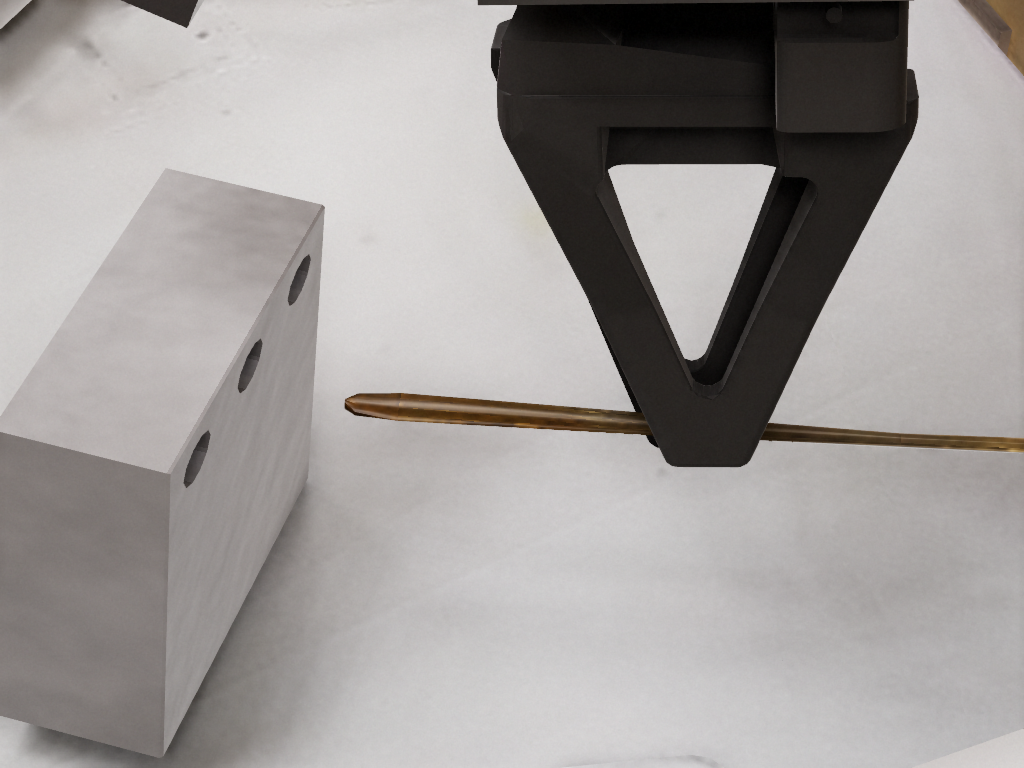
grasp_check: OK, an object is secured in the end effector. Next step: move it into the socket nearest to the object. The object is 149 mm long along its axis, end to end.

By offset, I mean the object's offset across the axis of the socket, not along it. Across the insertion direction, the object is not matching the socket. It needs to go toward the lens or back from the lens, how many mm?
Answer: Toward the lens, 8 mm.

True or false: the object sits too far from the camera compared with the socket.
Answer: True

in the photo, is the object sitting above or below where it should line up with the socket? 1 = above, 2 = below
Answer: 2

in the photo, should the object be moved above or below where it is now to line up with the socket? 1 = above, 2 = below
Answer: 1

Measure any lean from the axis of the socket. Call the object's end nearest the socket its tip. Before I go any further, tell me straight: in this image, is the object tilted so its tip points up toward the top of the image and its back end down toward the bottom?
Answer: No

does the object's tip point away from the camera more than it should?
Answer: no

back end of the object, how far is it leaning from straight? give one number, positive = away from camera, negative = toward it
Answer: +6°

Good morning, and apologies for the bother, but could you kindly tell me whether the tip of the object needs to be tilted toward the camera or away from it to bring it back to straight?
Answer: Away
